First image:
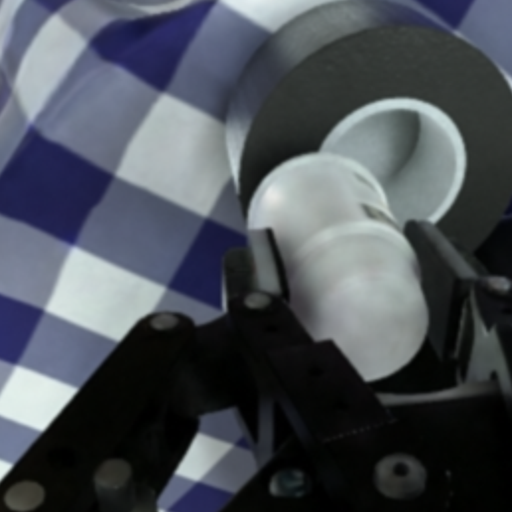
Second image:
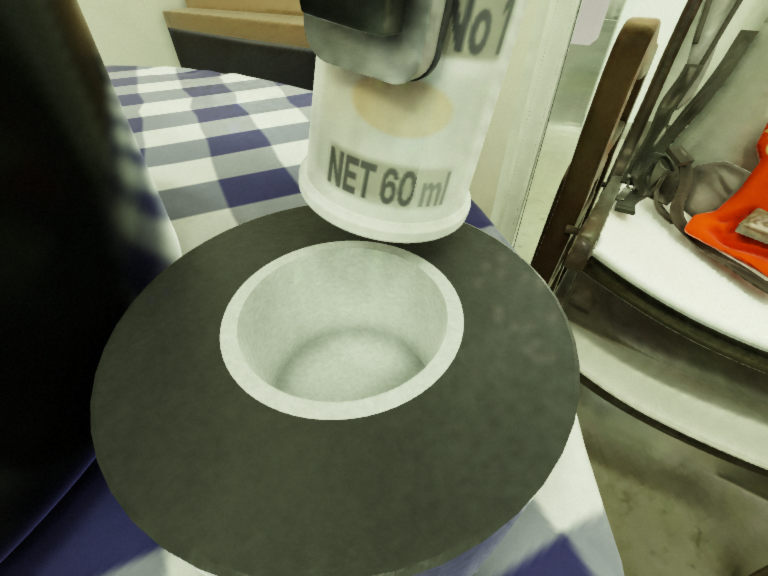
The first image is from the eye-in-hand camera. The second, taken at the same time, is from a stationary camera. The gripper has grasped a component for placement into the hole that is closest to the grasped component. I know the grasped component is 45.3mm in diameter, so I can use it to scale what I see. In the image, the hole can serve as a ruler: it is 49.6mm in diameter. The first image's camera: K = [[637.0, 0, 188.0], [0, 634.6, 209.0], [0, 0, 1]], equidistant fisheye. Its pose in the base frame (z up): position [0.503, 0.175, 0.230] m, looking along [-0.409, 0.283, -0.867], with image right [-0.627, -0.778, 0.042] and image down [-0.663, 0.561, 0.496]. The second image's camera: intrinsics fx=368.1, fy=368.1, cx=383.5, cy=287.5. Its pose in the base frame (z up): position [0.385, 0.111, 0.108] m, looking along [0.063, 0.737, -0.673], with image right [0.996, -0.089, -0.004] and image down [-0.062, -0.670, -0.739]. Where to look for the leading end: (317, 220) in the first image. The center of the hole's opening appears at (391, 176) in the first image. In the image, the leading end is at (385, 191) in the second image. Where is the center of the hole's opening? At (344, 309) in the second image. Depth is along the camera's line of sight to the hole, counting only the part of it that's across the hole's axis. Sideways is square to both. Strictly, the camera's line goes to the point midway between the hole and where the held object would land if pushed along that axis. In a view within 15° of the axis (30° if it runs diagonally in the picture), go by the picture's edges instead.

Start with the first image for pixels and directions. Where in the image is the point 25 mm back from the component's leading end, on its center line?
(332, 252)
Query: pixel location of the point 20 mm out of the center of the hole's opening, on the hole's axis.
(410, 204)
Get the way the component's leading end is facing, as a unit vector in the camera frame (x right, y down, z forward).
[0.02, -0.34, 0.94]
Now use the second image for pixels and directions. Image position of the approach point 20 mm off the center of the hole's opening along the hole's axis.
(336, 240)
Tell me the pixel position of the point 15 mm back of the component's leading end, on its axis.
(396, 135)
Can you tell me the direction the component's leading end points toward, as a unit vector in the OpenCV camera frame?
[-0.17, 0.70, 0.70]
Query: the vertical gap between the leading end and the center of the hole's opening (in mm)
16 mm
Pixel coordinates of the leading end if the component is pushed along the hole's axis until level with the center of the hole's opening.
(385, 240)
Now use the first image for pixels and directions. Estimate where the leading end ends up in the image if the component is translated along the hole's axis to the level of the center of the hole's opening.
(307, 196)
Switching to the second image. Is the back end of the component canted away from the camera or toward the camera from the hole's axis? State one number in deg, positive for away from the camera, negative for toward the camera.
-3.3
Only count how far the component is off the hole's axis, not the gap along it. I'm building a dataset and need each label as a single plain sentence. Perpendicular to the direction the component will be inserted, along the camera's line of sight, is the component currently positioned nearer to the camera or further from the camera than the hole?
It is positioned further from the camera.
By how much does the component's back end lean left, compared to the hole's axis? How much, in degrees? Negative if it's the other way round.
-10.0
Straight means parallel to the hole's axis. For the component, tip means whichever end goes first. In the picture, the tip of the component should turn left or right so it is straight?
right
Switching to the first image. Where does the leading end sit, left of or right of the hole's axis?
Left
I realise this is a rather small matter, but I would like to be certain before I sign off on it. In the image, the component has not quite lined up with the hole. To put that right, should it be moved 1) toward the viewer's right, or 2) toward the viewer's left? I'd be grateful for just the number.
1
